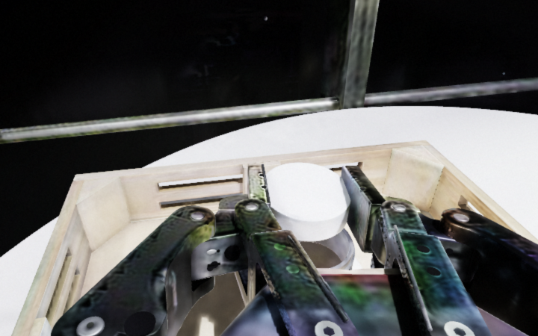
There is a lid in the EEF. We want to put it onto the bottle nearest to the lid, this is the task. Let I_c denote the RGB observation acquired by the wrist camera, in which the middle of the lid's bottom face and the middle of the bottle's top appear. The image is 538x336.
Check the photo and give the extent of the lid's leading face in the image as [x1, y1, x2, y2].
[258, 180, 347, 242]

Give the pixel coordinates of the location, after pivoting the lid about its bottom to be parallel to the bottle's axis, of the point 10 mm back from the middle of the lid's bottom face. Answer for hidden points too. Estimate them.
(304, 191)

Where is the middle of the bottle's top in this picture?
(313, 239)

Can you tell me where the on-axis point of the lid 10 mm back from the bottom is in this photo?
(305, 191)

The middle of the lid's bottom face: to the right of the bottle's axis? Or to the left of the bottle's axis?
Left

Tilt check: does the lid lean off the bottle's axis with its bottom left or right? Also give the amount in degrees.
2° left

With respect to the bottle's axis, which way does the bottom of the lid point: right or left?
Left

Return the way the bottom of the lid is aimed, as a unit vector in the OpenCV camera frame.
[-0.02, 0.85, 0.53]

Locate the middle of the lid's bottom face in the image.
(302, 208)

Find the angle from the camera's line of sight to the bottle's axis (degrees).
44

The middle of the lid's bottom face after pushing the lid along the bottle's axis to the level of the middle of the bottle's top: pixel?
(301, 225)

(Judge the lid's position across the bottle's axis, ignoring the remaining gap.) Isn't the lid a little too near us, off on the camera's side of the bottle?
No

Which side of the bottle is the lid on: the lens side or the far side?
the far side

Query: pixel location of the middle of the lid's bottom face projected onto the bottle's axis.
(315, 222)

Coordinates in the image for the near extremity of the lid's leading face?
(298, 240)
